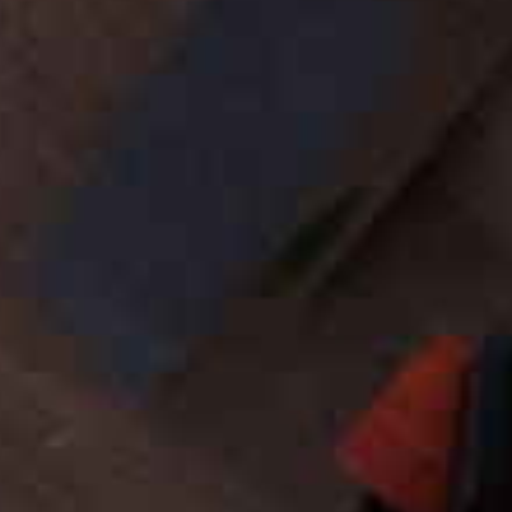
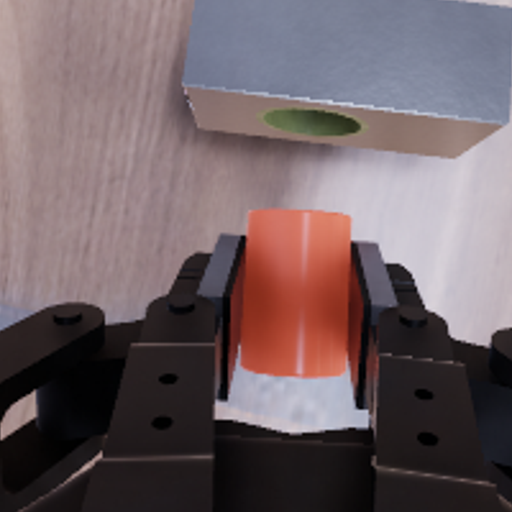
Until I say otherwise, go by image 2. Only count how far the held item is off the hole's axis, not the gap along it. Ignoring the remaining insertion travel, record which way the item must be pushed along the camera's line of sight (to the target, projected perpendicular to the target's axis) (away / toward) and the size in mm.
Away, 14 mm
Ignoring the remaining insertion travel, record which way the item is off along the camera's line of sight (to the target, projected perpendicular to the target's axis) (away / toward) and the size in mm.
Toward, 14 mm
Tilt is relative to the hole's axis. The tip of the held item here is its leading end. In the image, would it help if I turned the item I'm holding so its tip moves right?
Yes
